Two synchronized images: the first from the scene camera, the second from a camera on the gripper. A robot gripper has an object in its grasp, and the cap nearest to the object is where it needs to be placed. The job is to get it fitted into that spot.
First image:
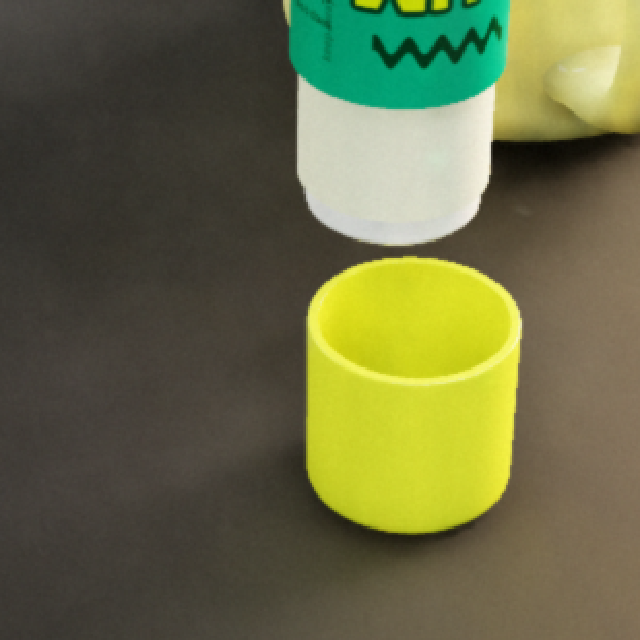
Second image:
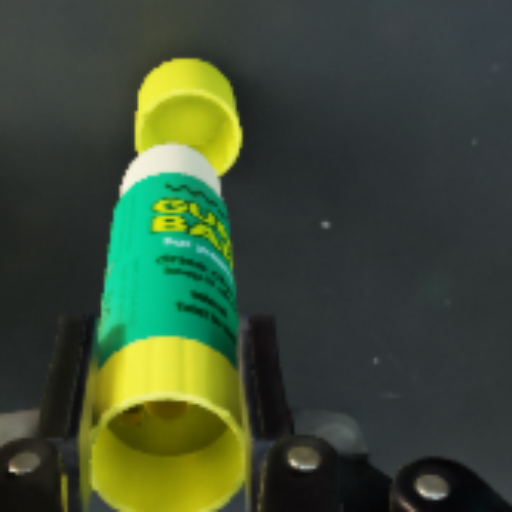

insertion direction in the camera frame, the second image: [-0.02, -0.42, 0.91]
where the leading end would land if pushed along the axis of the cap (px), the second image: (171, 160)
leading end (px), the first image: (392, 198)
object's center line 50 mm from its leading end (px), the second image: (169, 279)
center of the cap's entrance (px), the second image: (188, 138)

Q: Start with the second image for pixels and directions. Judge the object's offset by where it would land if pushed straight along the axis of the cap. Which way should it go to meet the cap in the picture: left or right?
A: Right

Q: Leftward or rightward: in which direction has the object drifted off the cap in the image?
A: Leftward
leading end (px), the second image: (171, 183)
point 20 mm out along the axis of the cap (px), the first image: (419, 202)
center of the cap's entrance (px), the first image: (414, 318)

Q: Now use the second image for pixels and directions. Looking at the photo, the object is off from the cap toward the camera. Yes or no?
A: No

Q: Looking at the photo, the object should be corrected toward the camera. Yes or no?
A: Yes
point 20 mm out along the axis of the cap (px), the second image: (189, 168)
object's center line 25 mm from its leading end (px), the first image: (398, 44)
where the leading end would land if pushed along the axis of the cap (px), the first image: (389, 286)

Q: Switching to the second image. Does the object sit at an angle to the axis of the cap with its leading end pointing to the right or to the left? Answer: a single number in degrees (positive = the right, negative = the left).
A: 0.8

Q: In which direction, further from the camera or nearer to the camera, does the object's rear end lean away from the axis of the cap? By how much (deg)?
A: further, 0.2°
